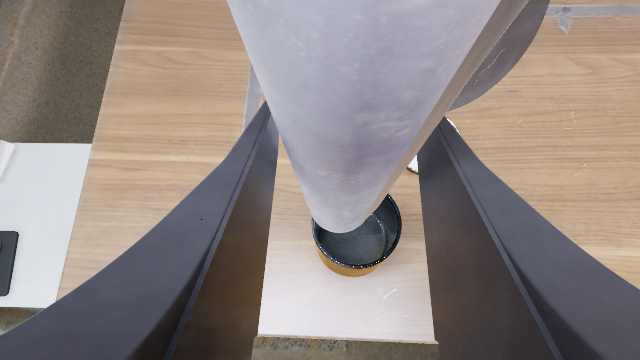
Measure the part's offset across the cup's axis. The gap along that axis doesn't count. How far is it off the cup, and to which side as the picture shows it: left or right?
18.7 mm to the left
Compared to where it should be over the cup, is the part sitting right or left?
left
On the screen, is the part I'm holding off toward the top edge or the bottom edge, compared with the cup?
bottom
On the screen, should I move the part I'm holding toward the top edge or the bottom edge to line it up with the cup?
top
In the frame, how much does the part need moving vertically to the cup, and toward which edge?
9.7 mm, toward the top edge
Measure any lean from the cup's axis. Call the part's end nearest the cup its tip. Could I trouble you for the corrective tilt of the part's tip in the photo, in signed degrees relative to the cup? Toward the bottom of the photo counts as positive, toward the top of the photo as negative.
+6°
